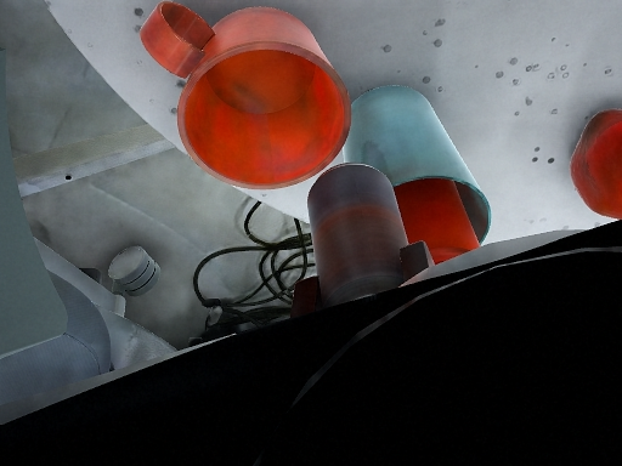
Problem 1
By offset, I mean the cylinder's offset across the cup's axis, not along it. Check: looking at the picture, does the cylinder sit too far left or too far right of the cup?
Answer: Too far right

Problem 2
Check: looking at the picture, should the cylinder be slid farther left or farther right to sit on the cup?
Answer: Farther left

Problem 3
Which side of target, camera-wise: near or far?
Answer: Far.

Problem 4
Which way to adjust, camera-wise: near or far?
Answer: Near.

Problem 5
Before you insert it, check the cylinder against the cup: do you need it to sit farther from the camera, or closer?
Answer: Closer
